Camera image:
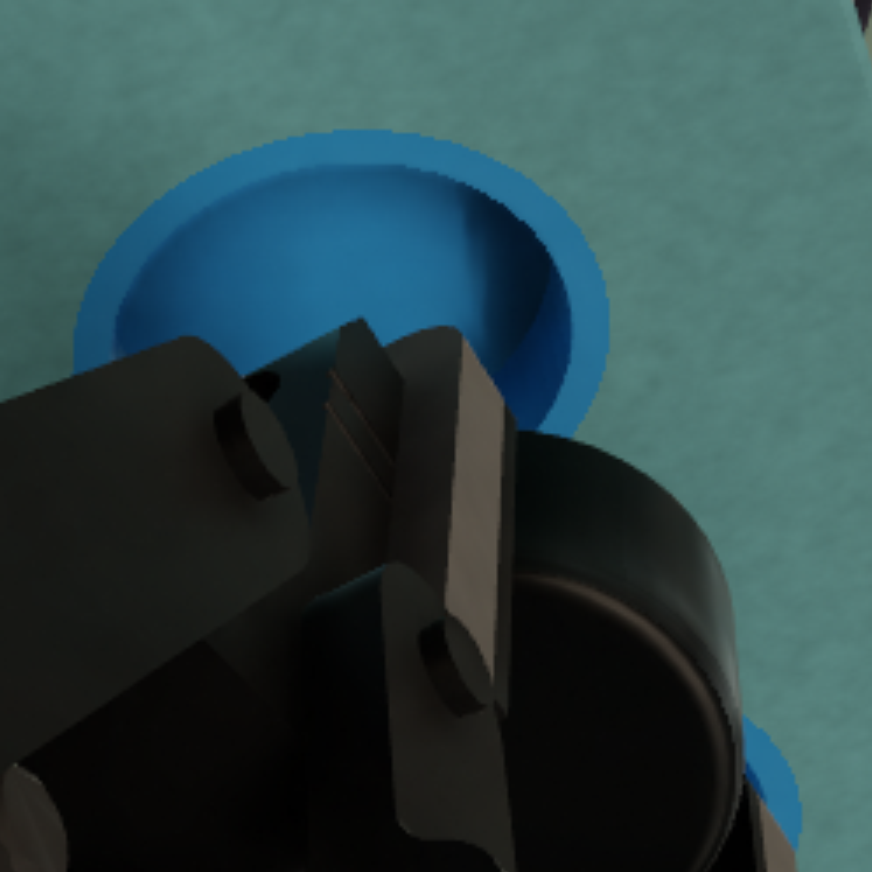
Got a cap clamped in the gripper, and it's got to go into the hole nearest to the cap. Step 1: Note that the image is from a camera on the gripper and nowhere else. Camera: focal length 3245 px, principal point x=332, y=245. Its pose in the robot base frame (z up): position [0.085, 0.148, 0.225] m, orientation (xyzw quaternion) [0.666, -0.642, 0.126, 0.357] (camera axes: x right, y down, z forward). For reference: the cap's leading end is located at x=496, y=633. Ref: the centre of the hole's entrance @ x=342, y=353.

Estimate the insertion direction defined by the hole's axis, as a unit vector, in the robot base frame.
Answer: [0.31, -0.48, -0.82]

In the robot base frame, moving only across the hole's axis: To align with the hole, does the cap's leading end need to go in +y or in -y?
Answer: +y

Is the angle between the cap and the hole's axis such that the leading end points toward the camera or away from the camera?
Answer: away

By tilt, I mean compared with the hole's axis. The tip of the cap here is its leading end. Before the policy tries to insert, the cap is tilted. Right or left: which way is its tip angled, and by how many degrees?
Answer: Right, 7 degrees

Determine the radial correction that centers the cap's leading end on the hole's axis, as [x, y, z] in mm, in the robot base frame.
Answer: [-1.8, 5.4, -3.9]

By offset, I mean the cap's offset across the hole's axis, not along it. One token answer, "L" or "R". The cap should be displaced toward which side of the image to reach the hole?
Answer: L

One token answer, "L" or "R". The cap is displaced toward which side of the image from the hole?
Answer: R
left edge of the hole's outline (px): x=114, y=395
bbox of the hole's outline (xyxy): [110, 162, 571, 528]
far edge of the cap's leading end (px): x=525, y=827
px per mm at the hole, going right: 13.8
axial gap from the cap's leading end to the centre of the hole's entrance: 30.8 mm
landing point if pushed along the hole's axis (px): x=437, y=341
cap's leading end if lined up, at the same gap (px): x=391, y=647
